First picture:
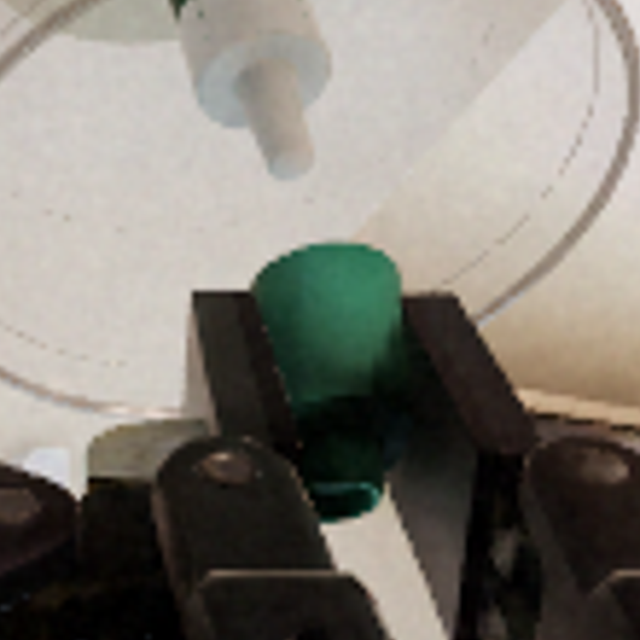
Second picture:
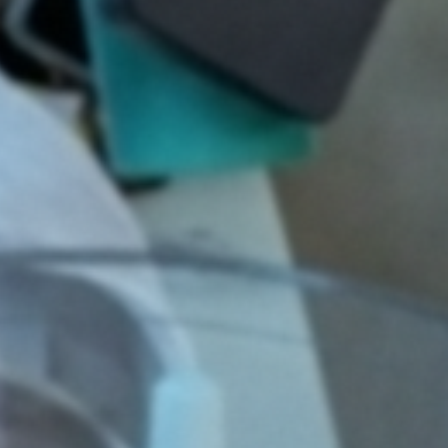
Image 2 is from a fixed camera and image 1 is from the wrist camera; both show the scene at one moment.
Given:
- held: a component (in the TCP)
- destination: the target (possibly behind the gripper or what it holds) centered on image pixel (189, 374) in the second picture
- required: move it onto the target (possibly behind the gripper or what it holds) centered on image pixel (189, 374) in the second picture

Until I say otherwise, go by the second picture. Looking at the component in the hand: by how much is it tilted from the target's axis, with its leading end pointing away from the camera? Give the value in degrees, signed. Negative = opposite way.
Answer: -10

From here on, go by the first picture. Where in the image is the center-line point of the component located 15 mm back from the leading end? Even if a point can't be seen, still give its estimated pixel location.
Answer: (329, 398)

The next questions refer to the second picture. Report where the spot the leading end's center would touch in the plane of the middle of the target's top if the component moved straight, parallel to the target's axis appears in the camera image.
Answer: (205, 363)

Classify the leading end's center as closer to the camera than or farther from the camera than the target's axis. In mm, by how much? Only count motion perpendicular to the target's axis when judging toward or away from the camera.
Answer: 3.4 mm farther

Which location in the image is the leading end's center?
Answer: (215, 168)

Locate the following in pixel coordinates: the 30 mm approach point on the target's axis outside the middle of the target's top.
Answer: (201, 55)

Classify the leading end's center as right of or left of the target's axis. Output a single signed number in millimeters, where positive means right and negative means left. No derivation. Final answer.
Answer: 1.5

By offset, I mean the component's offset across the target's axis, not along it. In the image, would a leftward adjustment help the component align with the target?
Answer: Yes

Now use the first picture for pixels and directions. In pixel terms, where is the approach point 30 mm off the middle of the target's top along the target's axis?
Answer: (365, 373)

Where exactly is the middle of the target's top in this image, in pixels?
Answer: (295, 173)

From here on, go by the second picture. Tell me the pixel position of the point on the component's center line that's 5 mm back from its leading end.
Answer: (208, 114)

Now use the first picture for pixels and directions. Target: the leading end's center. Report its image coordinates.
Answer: (322, 283)

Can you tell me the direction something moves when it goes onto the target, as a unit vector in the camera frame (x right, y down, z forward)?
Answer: [-0.20, -0.80, 0.56]

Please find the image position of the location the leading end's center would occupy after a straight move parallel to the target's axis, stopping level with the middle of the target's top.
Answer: (280, 159)
